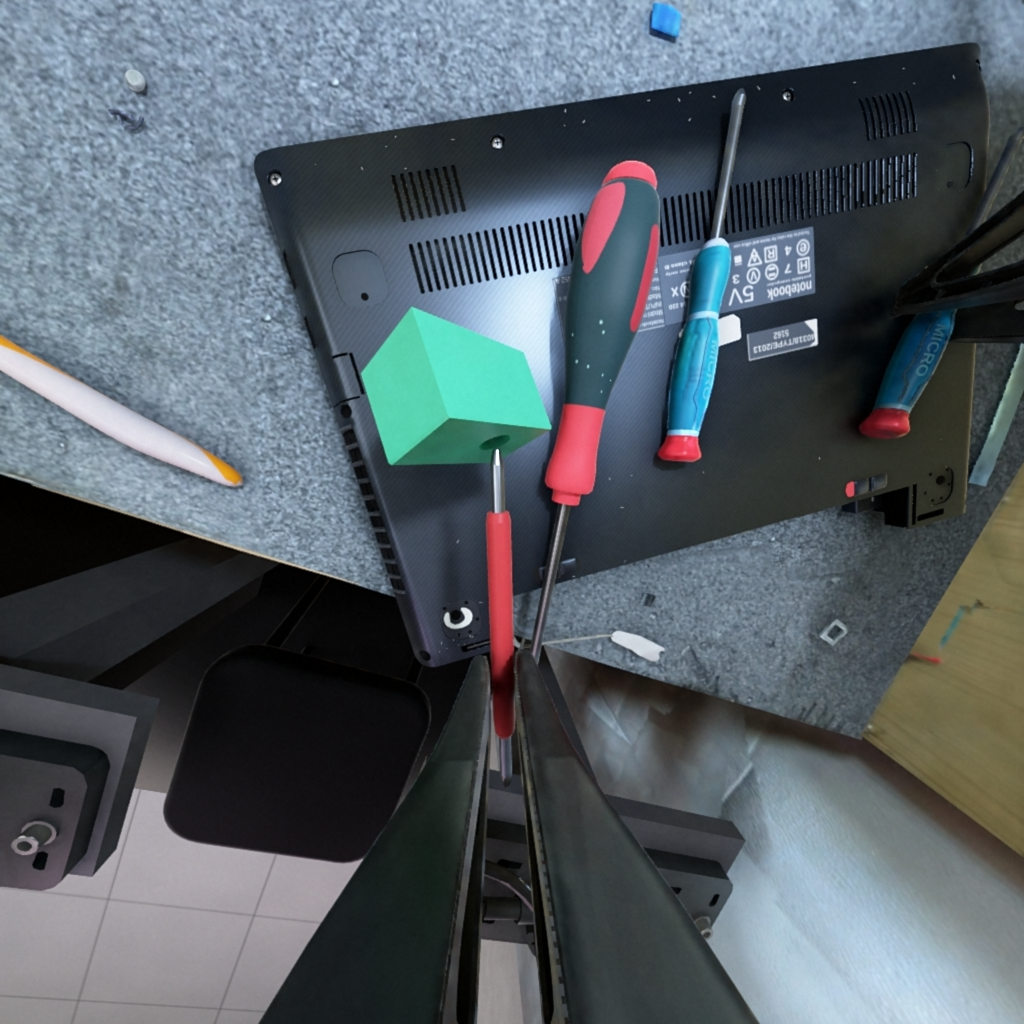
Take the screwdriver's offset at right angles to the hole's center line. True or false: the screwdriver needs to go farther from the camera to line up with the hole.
False
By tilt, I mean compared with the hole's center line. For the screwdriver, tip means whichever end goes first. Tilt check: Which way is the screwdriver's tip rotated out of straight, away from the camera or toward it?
The tip is rotated 15.9° toward the camera.
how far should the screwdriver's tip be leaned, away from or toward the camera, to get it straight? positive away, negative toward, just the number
+15.9°
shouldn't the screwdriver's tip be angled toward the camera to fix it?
no
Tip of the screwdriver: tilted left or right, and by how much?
Right by 17.8°
